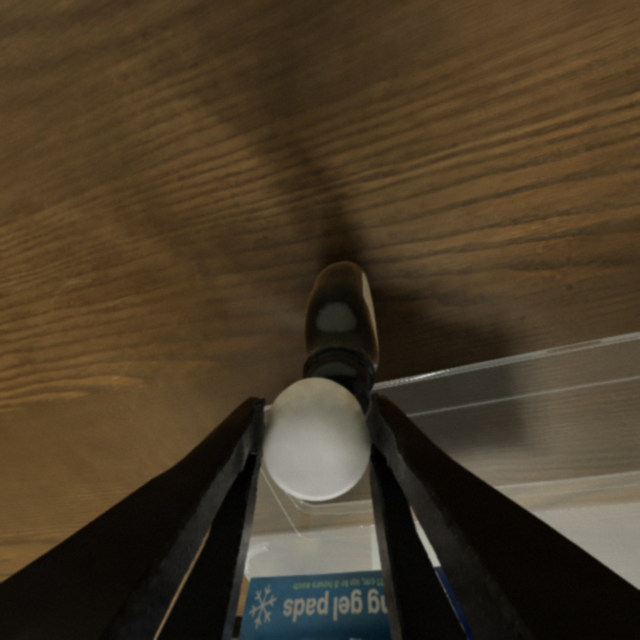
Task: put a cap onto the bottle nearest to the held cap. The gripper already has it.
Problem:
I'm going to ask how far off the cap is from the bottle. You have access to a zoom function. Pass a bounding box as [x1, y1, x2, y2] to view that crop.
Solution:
[270, 340, 440, 510]
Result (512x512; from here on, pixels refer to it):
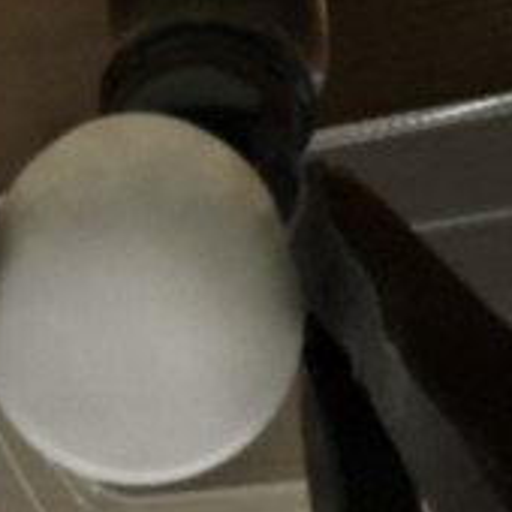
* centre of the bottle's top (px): (198, 185)
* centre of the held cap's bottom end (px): (137, 241)
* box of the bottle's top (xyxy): [97, 101, 301, 261]
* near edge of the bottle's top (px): (211, 101)
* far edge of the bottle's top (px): (185, 260)
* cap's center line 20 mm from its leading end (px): (141, 324)
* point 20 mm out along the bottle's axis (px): (183, 317)

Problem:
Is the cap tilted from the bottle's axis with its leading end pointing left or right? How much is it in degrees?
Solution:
left, 5.7°

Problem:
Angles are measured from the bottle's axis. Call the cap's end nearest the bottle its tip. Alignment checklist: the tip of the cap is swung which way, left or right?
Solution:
left

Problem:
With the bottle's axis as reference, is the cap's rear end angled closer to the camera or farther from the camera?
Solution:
closer

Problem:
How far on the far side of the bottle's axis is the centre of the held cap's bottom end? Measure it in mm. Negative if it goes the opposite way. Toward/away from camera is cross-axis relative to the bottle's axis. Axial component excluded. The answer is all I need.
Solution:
0.7
